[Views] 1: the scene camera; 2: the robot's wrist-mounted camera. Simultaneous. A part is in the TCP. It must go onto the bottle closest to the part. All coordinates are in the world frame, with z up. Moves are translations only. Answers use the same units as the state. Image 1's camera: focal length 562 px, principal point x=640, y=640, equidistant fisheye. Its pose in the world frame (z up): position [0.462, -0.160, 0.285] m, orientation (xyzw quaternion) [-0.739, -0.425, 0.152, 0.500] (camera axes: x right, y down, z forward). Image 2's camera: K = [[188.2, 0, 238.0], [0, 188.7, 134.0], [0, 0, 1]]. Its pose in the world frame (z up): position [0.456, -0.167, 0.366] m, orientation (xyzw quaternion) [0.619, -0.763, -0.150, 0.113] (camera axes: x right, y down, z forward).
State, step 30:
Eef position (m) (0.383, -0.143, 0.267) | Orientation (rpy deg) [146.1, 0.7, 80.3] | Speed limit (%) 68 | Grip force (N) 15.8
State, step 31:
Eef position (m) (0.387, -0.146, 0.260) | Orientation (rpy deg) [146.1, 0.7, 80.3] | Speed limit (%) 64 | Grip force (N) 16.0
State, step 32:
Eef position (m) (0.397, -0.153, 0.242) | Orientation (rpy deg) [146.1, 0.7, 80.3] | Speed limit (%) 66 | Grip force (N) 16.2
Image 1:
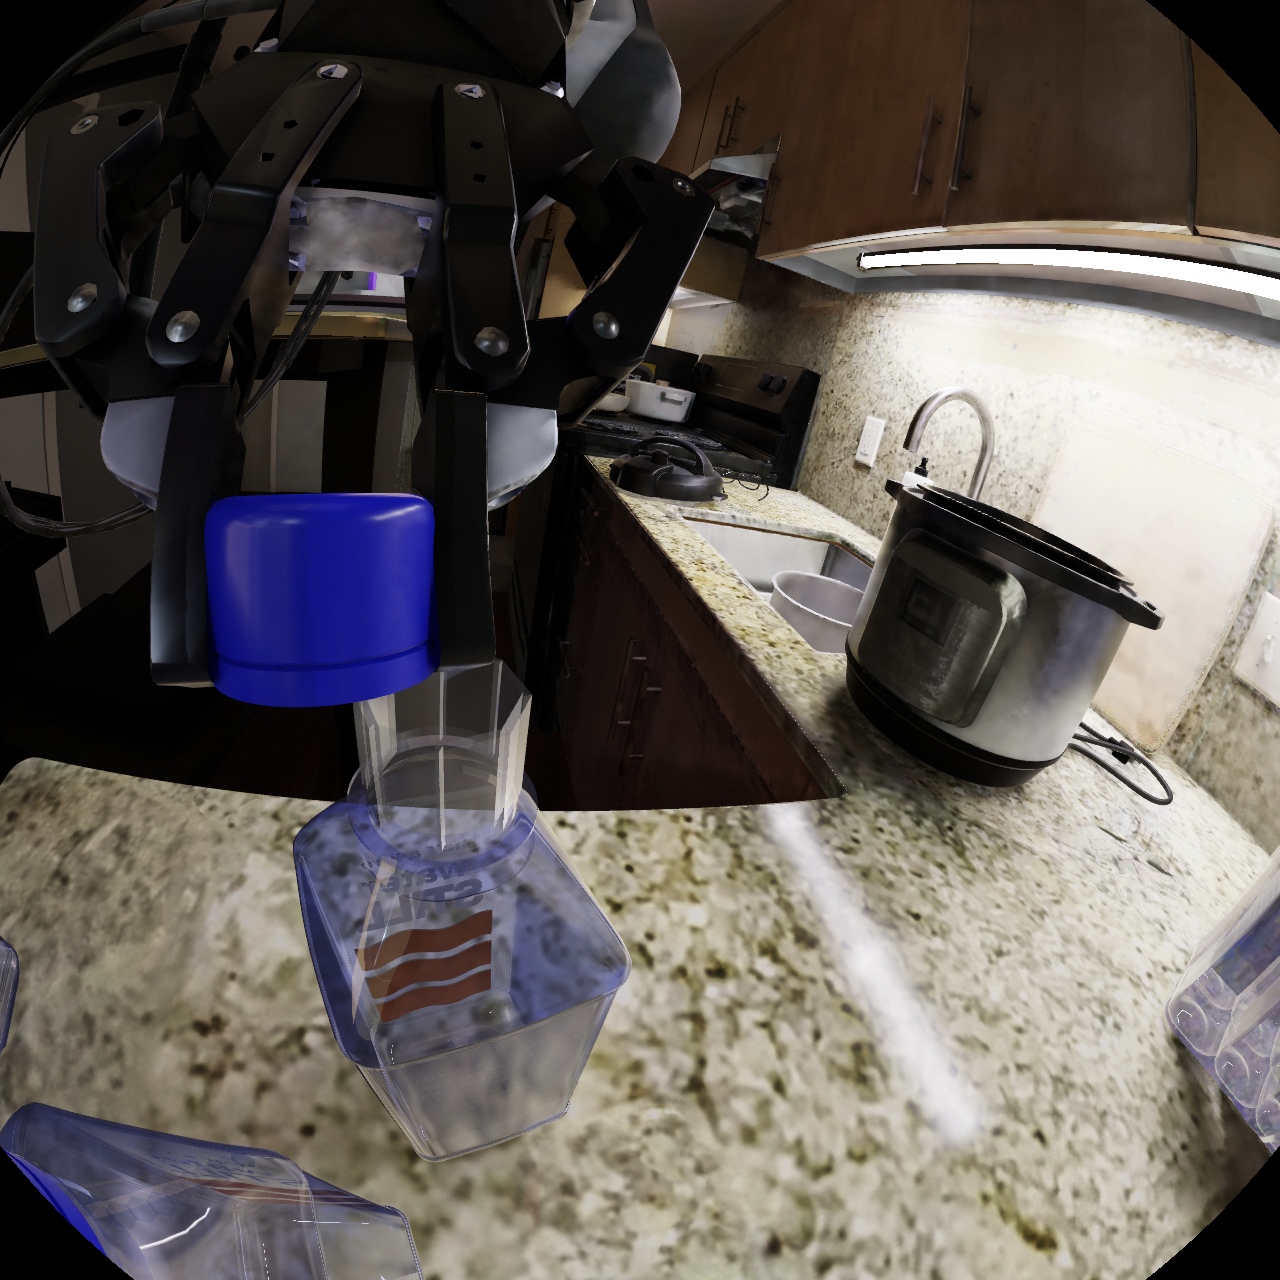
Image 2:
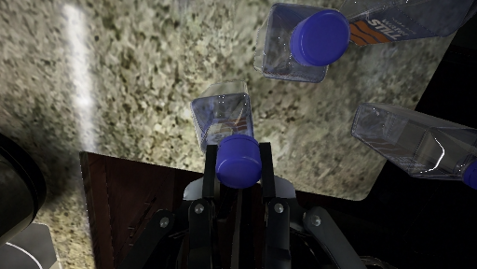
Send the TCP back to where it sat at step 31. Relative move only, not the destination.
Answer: (-0.010, 0.007, 0.018)

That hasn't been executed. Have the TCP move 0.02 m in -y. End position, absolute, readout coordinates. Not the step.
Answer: (0.397, -0.173, 0.242)
